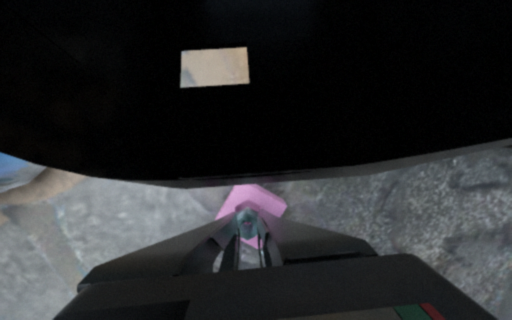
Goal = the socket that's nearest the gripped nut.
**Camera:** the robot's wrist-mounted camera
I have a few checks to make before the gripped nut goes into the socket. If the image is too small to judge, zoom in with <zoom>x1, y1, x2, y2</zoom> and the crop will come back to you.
<zoom>210, 160, 310, 260</zoom>
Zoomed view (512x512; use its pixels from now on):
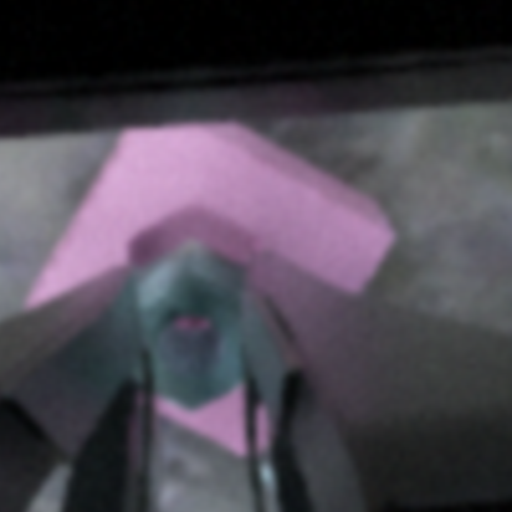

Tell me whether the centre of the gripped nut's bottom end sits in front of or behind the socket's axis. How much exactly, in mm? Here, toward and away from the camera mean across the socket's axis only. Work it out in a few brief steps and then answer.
Leading end at [193, 301], socket at [193, 276]
Gap along the axis ≈ 14.6 mm
Pushed straight in, it lands at [194, 256]
Its miss has a component of 20.6 px toward the viewer
Scale that way ≈ 6.39 px/mm
Offset = 20.6 / 6.39 = 3.2 mm
Final answer: in front, 3.2 mm

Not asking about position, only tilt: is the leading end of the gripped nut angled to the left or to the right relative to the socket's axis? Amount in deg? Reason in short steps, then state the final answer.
Leading end at [193, 301]
10 mm back along its center line: [191, 342]
If it were straight, that would be at [192, 339]
The difference has a component of 1.0 px to the left
At about 8.23 px/mm, that's 1.0 / 8.23 = 0.1 mm
Its back end leans asin(0.1 / 10) = 1° that way, so its leading end points to the right
Final answer: right, 1°

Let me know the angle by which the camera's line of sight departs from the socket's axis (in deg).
24°
